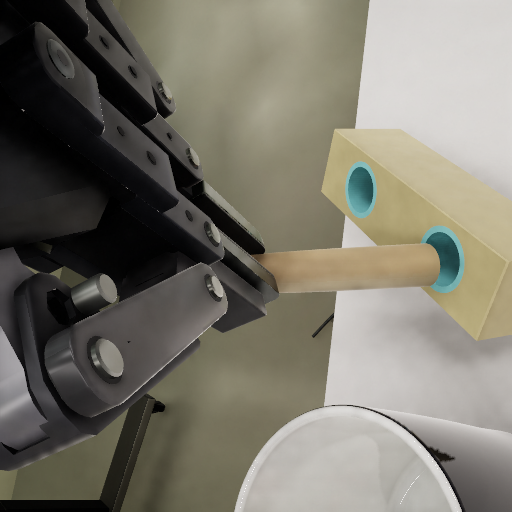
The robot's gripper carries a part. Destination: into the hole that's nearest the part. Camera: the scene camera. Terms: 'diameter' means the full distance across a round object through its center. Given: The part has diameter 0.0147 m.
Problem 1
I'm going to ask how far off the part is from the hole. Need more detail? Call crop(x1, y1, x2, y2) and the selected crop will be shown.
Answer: crop(282, 130, 512, 360)
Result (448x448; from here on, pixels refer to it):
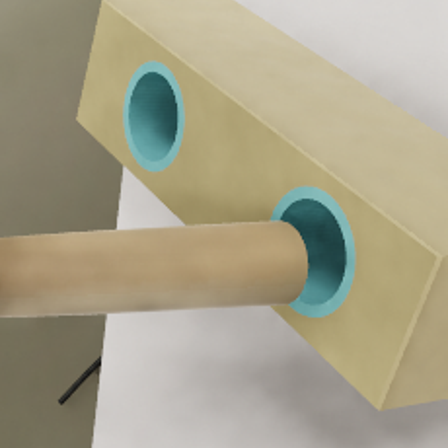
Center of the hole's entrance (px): x=308, y=251

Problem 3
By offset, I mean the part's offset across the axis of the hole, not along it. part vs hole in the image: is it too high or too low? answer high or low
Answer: low
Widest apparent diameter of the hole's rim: 107 px
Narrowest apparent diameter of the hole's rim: 71 px
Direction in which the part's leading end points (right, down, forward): [0.92, -0.04, 0.40]
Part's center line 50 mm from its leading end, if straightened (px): x=23, y=290
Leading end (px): x=279, y=263
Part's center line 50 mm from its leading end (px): x=24, y=276

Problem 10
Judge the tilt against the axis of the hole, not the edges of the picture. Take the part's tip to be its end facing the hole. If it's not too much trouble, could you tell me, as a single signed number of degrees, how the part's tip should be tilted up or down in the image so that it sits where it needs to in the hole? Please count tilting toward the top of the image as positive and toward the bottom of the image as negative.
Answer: +2.6°
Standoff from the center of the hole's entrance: 5.6 mm
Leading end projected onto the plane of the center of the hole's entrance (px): x=305, y=260
